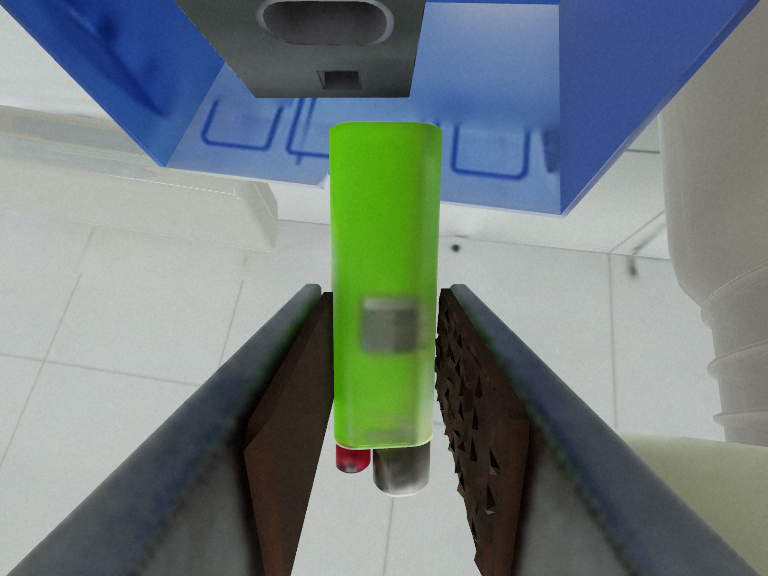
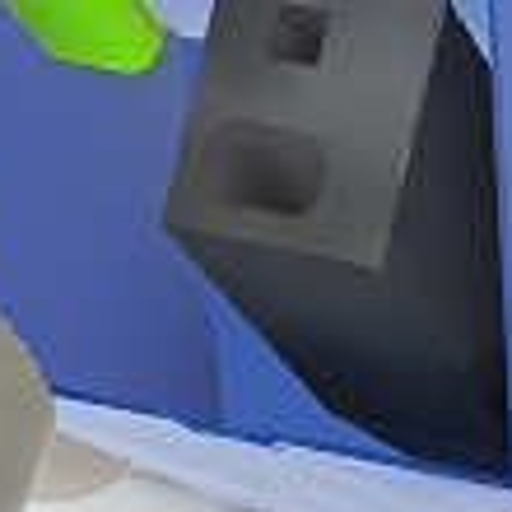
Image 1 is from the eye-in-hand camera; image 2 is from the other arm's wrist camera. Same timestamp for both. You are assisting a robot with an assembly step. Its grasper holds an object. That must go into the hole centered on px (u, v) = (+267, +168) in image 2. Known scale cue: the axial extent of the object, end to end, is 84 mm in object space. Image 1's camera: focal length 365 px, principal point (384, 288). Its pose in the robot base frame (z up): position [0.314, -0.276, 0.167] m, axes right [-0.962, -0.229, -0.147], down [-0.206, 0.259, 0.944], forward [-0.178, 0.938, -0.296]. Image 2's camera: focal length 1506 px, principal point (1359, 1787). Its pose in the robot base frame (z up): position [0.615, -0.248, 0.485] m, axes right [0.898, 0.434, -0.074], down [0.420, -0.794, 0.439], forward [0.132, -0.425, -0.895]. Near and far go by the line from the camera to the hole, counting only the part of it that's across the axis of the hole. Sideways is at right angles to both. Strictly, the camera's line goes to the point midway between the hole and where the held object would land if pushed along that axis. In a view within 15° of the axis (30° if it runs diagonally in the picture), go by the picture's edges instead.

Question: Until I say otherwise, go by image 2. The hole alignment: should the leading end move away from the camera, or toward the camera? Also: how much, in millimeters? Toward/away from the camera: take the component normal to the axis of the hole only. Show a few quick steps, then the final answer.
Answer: Image 2: leading end at (110, 38), hole at (267, 168)
Image 1: leading end at (385, 126), hole at (326, 24)
Let g be the gap along the axis, d the offset away from image 2's camera, and s the offset to the right in image 2
s ≈ -7.5 mm
In image 2 it looks 23.5 mm out along the axis: 0.82 g + 0.57 d + 0.01 s = 23.5
In image 1 it looks 12.6 mm across the axis (right is positive): 0.9 d - 0.44 s = 12.6
Solving: g = 21.6 mm, d = 10.3 mm
So: toward, 10.3 mm
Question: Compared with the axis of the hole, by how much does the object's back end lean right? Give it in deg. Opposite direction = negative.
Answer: 0
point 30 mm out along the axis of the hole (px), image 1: (329, 166)
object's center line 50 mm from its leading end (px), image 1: (385, 345)
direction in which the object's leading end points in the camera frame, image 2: [0.11, -0.02, 0.99]
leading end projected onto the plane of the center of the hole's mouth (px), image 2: (210, 159)
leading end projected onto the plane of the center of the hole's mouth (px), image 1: (385, 23)
